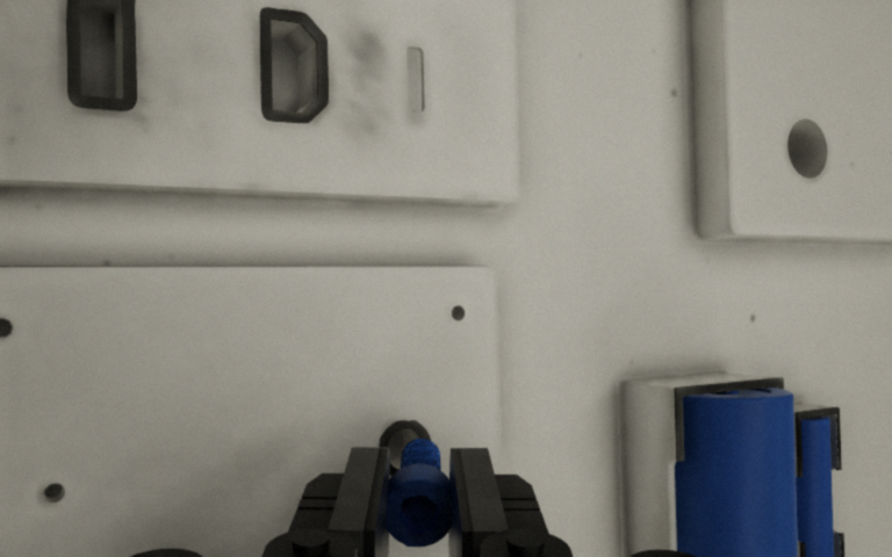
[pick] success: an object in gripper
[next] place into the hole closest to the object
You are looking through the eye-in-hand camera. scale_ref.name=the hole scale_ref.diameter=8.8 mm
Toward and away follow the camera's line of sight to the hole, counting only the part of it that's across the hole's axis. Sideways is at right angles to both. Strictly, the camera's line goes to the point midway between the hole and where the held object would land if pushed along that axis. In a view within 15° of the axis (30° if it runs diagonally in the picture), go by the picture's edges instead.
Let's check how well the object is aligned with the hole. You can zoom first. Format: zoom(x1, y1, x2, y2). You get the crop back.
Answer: zoom(350, 317, 590, 557)
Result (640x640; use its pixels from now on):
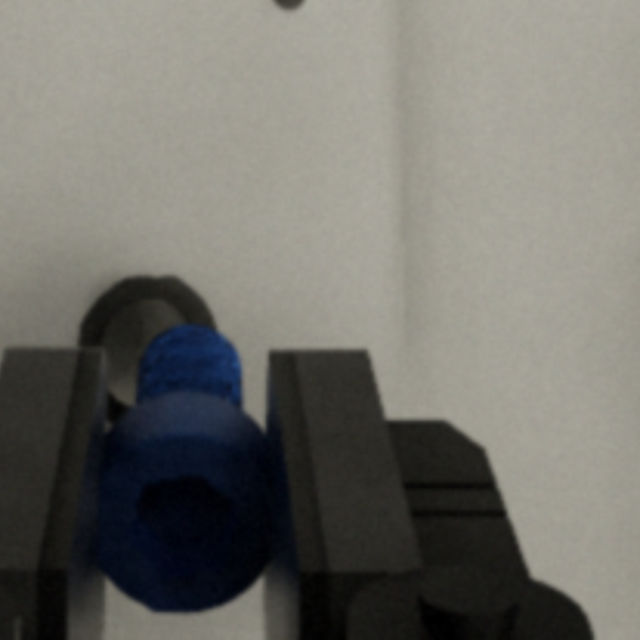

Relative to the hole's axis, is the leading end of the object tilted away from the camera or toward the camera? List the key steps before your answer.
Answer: Leading end at (189, 371)
20 mm back along its center line: (189, 473)
If it were straight, that would be at (320, 414)
The difference has a component of 88.7 px toward the camera
At about 12.28 px/mm, that's 88.7 / 12.28 = 7.2 mm
Its rear end leans asin(7.2 / 20) = 21° that way, so its leading end points away from the camera
Answer: Away

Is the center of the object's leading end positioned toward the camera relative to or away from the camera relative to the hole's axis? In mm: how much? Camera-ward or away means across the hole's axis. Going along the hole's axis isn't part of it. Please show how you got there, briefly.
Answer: Leading end at (189, 371), hole at (148, 353)
Gap along the axis ≈ 6.4 mm
Pushed straight in, it lands at (153, 359)
Its miss has a component of 6.2 px away from the camera
Scale that way ≈ 10.95 px/mm
Offset = 6.2 / 10.95 = 0.6 mm
Answer: Away, 0.6 mm

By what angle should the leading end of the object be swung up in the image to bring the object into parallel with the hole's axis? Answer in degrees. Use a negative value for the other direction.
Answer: -19

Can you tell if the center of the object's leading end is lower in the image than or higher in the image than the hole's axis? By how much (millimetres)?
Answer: Lower, 0.3 mm
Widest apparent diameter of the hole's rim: 112 px
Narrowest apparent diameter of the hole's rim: 96 px
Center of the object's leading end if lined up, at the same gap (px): (185, 365)
